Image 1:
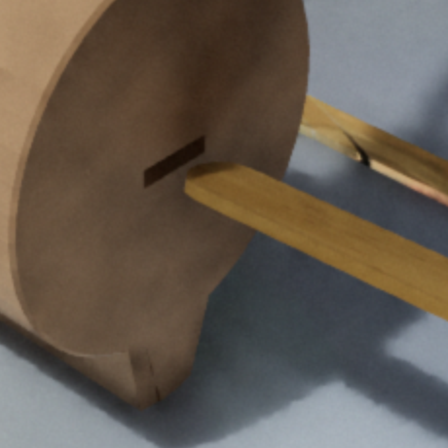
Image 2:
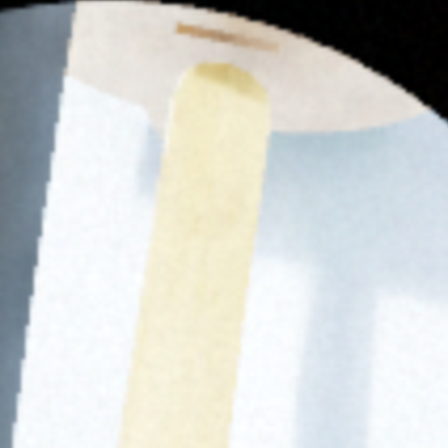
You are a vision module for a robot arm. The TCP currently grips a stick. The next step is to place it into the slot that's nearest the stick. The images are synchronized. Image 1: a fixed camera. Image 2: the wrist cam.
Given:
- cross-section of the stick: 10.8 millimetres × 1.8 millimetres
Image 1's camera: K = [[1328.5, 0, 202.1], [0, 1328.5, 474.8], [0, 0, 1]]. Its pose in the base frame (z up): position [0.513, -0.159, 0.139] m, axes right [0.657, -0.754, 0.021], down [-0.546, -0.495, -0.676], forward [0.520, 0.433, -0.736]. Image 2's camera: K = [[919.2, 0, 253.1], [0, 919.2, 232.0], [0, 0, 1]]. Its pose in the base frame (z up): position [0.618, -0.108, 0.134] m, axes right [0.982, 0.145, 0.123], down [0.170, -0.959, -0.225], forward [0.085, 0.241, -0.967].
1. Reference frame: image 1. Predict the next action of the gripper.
Swing the stick's back end 2 degrees toward the bottom of the picture, pivoting on its leading end. Turn it 13 degrees anticlockwise, as seen from its back end. Then push it straight in.
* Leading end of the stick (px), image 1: (196, 171)
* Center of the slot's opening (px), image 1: (174, 161)
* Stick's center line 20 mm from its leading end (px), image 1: (324, 230)
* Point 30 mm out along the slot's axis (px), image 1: (364, 261)
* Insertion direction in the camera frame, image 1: [-0.75, -0.49, 0.43]
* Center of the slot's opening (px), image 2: (228, 38)
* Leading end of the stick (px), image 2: (227, 66)
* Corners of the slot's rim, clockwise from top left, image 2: (176, 22), (282, 43), (278, 53), (174, 32)
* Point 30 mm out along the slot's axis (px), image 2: (183, 304)
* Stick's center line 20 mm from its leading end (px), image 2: (202, 241)
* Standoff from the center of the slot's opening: 3.3 mm
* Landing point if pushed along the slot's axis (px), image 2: (231, 39)
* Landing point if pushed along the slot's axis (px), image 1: (177, 161)
